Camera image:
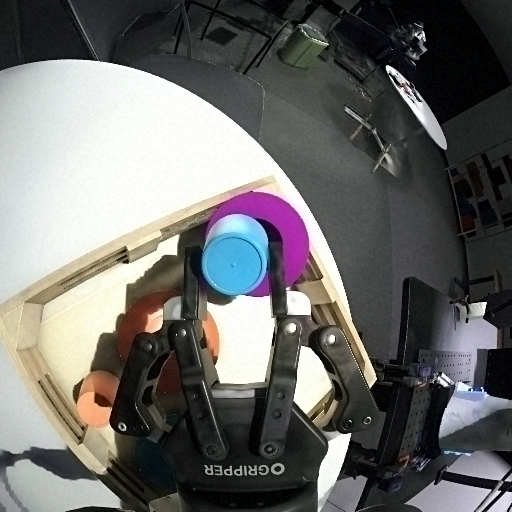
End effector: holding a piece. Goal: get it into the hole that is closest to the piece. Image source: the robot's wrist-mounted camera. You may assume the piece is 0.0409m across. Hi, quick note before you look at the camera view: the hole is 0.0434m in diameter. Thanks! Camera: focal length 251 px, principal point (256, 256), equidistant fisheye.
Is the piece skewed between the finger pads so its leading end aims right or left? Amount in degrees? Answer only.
Left, 1°
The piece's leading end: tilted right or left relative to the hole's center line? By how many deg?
Left, 9°
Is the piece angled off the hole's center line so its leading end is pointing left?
Yes
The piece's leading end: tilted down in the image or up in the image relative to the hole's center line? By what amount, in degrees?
Up, 3°
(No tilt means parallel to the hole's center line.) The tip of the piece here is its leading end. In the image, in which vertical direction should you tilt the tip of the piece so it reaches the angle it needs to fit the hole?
Down
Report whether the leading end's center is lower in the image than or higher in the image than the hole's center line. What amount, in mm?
Higher, 4.7 mm
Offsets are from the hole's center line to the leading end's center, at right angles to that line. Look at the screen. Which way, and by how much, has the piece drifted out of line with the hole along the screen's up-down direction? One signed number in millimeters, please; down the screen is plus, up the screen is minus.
-4.7 mm
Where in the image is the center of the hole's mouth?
(255, 245)
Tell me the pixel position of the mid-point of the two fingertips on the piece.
(234, 247)
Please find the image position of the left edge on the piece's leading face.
(206, 245)
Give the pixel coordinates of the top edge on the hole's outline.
(255, 218)
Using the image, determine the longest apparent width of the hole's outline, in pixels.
55 px
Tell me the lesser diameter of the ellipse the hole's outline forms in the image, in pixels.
54 px
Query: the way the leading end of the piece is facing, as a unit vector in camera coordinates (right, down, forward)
[-0.04, -0.22, 0.98]
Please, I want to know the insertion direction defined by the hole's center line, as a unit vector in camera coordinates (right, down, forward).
[0.12, -0.16, 0.98]
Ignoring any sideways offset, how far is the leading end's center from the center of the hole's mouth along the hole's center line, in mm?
Unclear when looking along the axis: roughly 20 to 41 mm. A look from the side would settle it.
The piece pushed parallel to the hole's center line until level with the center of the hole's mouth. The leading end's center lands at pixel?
(245, 239)
